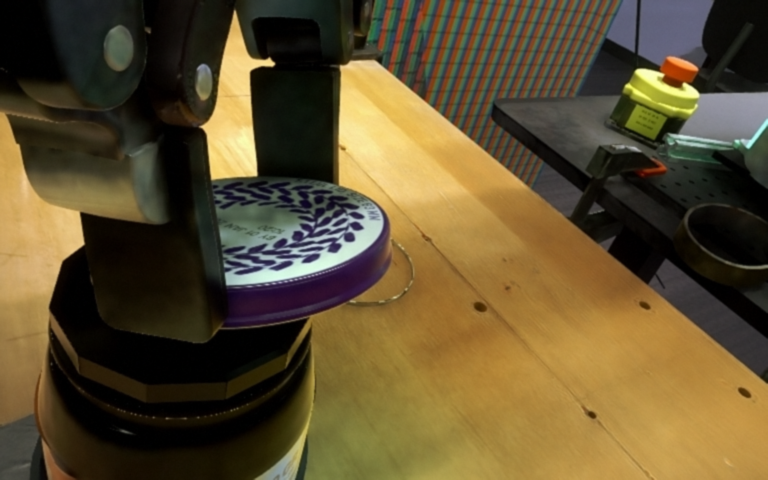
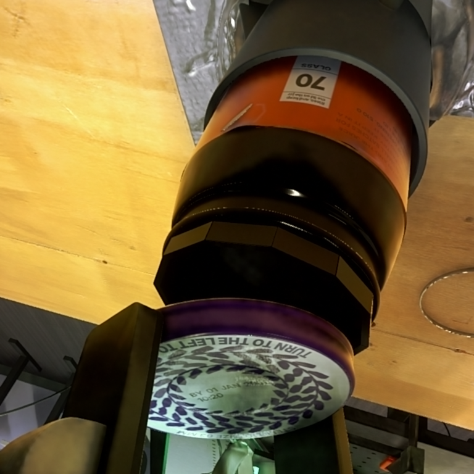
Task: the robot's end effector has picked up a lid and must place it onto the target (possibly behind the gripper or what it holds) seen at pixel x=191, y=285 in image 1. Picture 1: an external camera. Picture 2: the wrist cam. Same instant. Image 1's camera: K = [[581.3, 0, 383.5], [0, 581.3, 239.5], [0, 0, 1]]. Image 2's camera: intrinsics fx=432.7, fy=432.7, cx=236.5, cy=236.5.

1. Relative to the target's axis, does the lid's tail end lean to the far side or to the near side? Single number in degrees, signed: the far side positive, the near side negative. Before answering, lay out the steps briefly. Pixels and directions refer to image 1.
If it were straight, the lid would be seen about 51° from end-on
It's seen about 65° from end-on
Its tail end leans 65 - 51 = 14° to the far side, so its leading end points to the near side
=> 14
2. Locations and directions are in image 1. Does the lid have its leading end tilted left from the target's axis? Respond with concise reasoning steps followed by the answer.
Leading end at (249, 252)
10 mm back along its center line: (246, 212)
If it were straight, that would be at (253, 217)
The difference has a component of 7.5 px left
At about 4.54 px/mm, that's 7.5 / 4.54 = 1.7 mm
Its tail end leans asin(1.7 / 10) = 10° that way, so its leading end points right
=> No
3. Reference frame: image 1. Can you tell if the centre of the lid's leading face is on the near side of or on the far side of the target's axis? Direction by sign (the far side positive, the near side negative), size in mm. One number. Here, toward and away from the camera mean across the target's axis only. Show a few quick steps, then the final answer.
Image 1: leading end at (249, 252), target at (191, 285)
Image 2: leading end at (228, 367), target at (257, 314)
Let g be the gap along the axis, d the offset away from image 1's camera, and s the offset to the right in image 1
s ≈ 12.5 mm
In image 1 it looks 8.2 mm out along the axis: 0.73 g + 0.68 d - 0.04 s = 8.2
In image 2 it looks -3.4 mm across the axis (right is positive): 0.96 d - 0.28 s = -3.4
Solving: g = 11.8 mm, d = 0.1 mm
=> 0.1
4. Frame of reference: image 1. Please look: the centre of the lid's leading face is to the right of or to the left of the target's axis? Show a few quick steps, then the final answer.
Leading end at (249, 252), target at (191, 285)
Gap along the axis ≈ 11.7 mm
Pushed straight on, it lands at (245, 288)
Its miss has a component of 53.6 px right
Scale that way ≈ 4.27 px/mm
Offset = 53.6 / 4.27 = 12.6 mm
=> Right
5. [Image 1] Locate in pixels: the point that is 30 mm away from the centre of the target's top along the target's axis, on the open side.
(196, 180)
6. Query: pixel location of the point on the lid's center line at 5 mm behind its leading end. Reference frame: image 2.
(228, 385)
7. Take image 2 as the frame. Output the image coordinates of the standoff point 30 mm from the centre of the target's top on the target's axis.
(222, 427)
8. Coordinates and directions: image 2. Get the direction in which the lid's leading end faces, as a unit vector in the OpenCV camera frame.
[-0.01, -0.73, 0.68]
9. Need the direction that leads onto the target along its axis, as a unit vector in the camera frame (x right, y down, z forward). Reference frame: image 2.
[0.28, -0.74, 0.61]
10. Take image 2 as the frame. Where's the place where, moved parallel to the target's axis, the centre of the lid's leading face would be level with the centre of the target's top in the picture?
(240, 330)
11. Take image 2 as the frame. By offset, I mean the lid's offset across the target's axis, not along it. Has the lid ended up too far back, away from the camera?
Yes
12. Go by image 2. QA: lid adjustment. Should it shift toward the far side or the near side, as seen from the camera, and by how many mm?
Near side, 12.1 mm
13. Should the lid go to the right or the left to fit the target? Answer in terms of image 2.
It should go to the right.
